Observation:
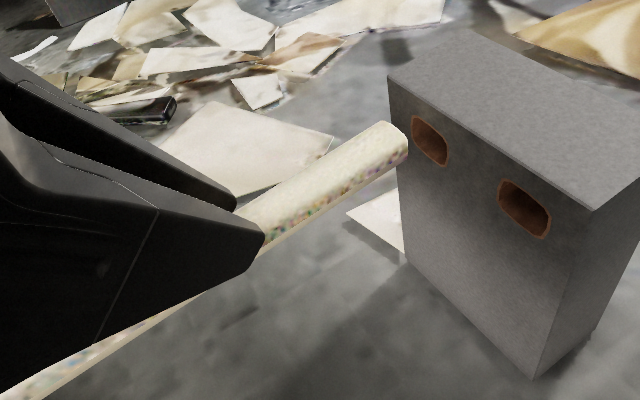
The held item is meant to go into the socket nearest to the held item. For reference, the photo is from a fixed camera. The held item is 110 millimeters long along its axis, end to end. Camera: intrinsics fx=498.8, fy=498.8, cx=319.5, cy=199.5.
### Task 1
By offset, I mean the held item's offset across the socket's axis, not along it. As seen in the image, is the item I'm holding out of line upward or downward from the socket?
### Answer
upward

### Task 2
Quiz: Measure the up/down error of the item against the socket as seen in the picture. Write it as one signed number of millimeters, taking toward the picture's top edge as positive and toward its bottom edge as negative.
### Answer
+5.4 mm

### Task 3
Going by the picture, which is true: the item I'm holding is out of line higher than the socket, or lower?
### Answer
higher

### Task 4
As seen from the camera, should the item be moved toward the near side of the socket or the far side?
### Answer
far

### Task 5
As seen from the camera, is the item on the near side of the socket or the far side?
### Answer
near
